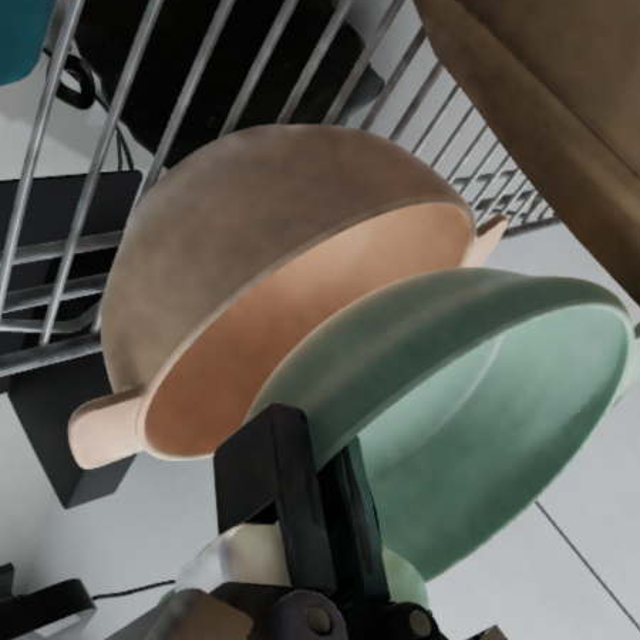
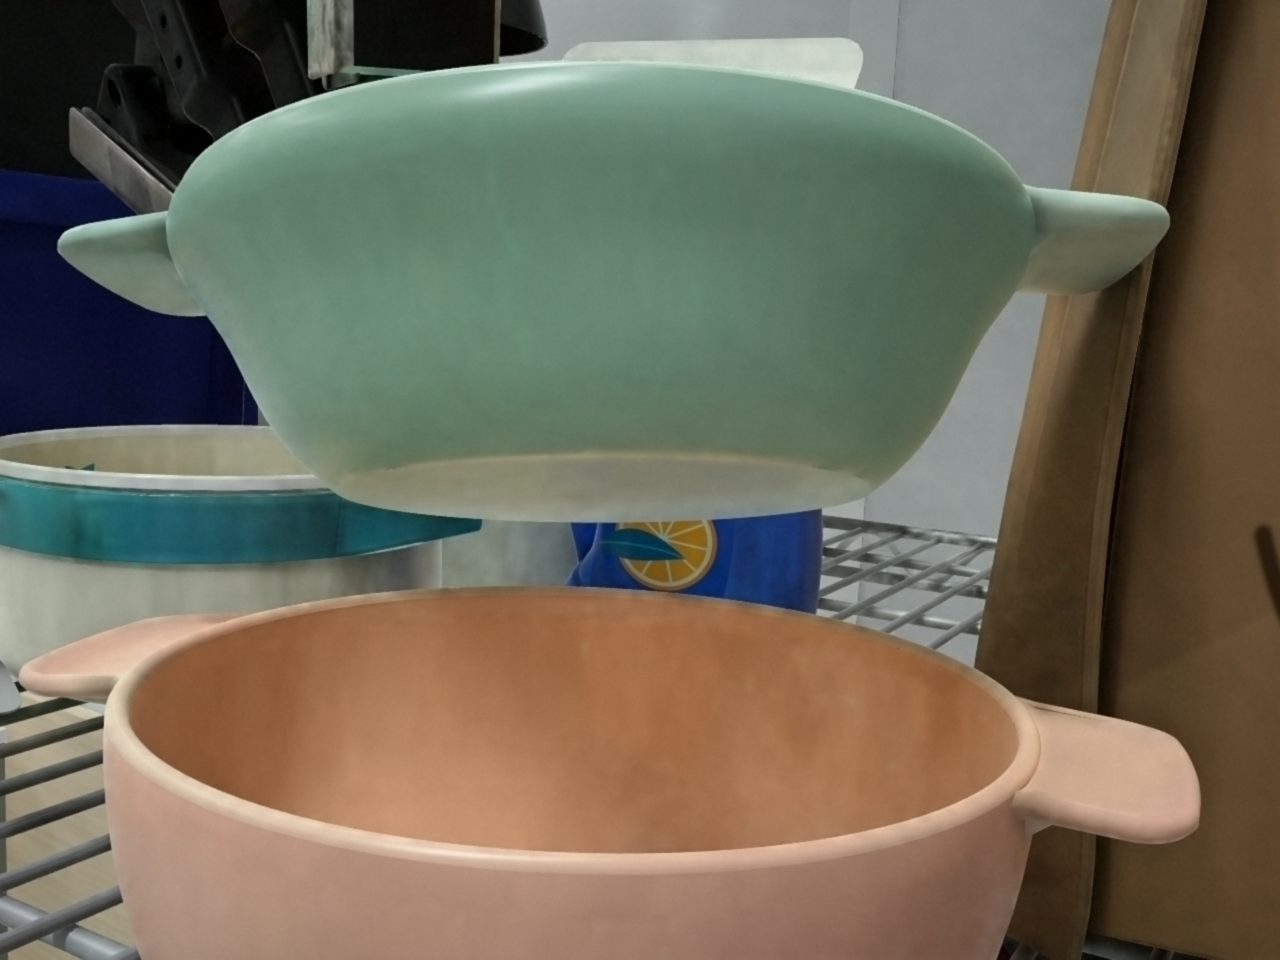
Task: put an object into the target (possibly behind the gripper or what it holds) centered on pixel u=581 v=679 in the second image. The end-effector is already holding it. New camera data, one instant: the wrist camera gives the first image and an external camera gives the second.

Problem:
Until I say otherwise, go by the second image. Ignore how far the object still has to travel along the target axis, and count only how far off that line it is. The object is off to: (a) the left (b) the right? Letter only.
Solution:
b
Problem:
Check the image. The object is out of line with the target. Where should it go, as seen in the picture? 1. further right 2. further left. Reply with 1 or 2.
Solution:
2
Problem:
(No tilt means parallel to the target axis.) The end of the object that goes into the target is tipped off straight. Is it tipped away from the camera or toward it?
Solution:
toward
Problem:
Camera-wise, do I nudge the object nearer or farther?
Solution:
nearer
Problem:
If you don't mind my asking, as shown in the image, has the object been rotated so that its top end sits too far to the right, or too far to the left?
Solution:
Its top end sits 2° too far to the left.
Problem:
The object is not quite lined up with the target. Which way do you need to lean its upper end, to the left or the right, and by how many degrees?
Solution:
To the right, 2°
